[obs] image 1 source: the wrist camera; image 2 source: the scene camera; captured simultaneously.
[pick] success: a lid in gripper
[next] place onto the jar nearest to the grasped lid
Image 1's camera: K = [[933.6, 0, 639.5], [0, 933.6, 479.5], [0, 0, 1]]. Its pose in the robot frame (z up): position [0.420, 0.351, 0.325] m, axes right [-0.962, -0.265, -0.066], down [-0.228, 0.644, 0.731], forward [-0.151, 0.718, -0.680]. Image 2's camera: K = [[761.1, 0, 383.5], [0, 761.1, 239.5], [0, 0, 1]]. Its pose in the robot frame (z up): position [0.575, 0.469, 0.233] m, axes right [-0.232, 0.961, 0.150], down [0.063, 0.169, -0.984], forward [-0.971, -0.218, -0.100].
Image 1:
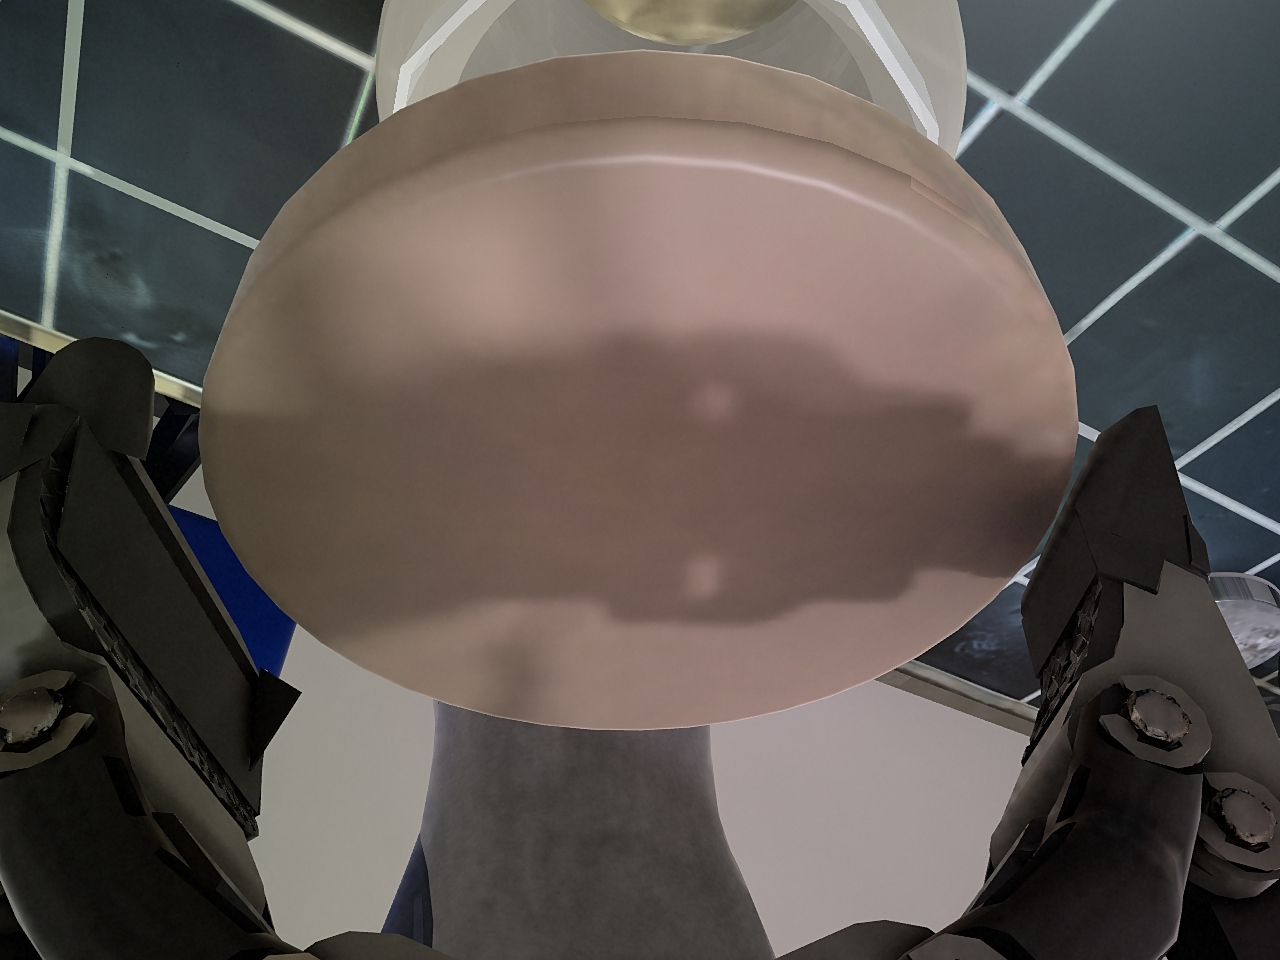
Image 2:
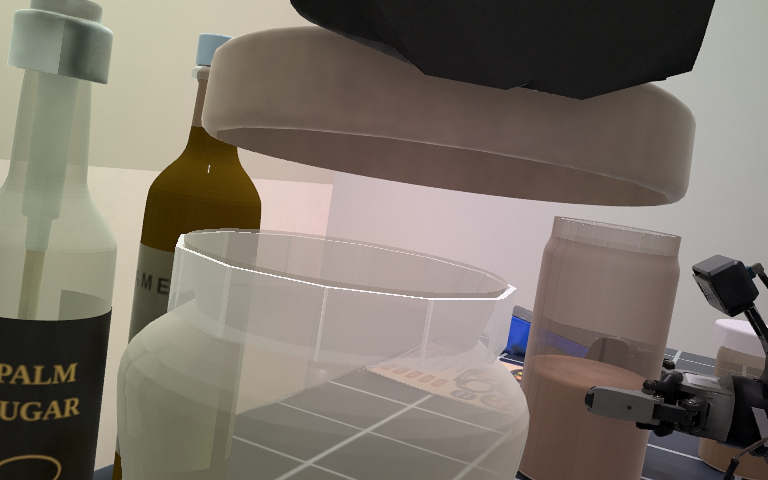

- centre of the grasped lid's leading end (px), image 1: x=638, y=434
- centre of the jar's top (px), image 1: x=655, y=233
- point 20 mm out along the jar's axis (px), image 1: x=647, y=320
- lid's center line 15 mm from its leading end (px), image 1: x=641, y=517
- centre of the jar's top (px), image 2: x=347, y=260
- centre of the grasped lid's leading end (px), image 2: x=437, y=172
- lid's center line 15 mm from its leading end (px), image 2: x=447, y=107
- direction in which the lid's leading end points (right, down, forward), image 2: [-0.15, 0.99, 0.01]
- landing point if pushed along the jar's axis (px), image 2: x=421, y=271
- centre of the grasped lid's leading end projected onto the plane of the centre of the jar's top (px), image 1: x=648, y=330
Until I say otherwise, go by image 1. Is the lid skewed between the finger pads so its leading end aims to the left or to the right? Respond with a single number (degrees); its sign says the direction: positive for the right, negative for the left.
0
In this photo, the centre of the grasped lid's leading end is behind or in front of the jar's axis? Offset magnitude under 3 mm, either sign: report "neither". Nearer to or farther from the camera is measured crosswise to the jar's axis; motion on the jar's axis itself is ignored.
behind
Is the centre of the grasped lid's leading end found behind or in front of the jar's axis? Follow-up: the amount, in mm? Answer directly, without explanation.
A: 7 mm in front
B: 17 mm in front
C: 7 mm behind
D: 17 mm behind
D
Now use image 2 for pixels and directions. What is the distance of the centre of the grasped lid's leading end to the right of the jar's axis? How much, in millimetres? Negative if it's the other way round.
17
